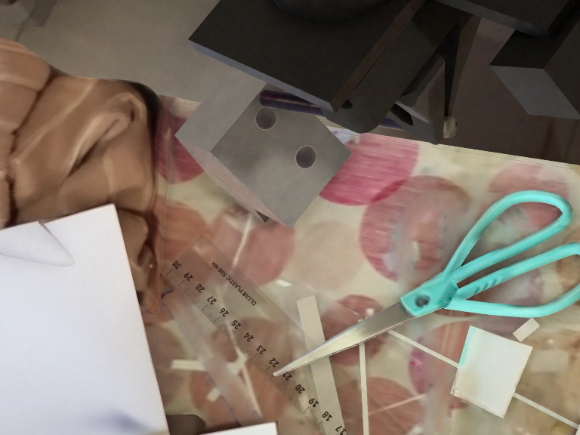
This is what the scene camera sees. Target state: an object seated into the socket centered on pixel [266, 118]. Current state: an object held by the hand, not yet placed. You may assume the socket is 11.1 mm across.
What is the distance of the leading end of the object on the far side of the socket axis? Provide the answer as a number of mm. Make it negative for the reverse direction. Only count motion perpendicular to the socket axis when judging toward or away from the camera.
-6.4
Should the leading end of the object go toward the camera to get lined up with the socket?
no
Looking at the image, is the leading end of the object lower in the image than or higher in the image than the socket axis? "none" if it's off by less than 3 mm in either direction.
higher
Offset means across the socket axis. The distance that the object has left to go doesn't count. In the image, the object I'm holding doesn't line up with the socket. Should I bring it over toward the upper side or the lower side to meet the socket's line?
lower
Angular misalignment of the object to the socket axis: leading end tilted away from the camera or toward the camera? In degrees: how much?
3° toward
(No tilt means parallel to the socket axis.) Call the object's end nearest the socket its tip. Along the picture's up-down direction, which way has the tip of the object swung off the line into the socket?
Downward
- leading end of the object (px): [266, 98]
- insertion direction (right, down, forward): [-0.46, -0.24, 0.85]
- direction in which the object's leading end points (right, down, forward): [-0.54, -0.16, 0.83]
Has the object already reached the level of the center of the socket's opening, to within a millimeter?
no
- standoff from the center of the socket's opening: 4.8 mm
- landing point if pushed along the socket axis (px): [261, 96]
